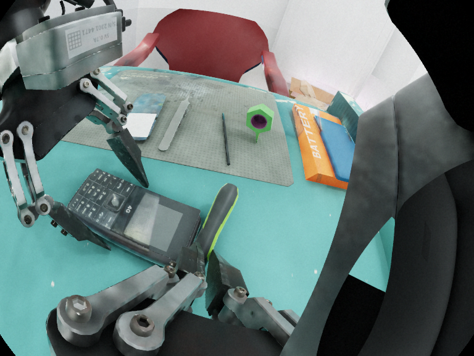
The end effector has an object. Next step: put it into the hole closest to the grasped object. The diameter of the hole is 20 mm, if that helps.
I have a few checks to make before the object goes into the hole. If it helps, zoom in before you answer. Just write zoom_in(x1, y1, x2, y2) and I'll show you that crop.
zoom_in(130, 80, 310, 260)
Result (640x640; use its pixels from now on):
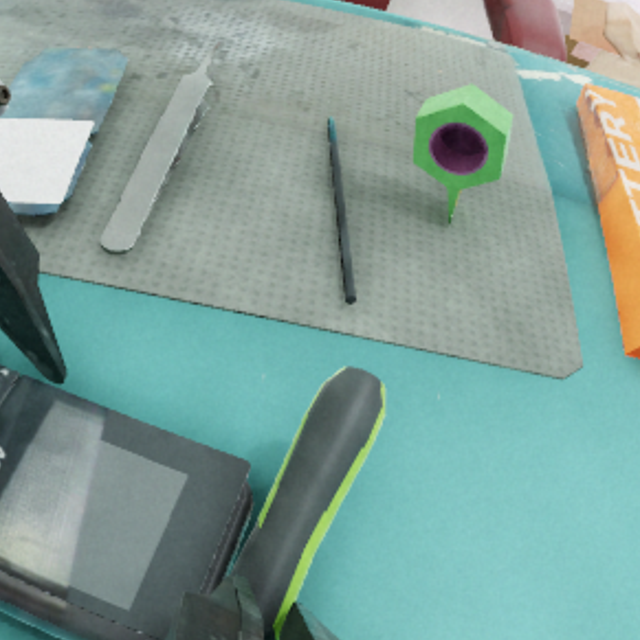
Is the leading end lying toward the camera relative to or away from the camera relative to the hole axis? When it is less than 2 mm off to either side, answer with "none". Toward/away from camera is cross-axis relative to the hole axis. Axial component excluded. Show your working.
Leading end at [364, 377], hole at [458, 149]
Gap along the axis ≈ 115.7 mm
Pushed straight in, it lands at [459, 150]
Its miss has a component of 0.8 px away from the camera
Scale that way ≈ 2.31 px/mm
Offset = 0.8 / 2.31 = 0.3 mm
Final answer: none
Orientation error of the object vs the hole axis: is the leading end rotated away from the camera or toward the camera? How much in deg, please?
toward, 15 degrees
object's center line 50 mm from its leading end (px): [275, 562]
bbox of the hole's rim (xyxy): [431, 125, 485, 172]
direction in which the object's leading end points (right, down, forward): [0.38, -0.80, 0.45]
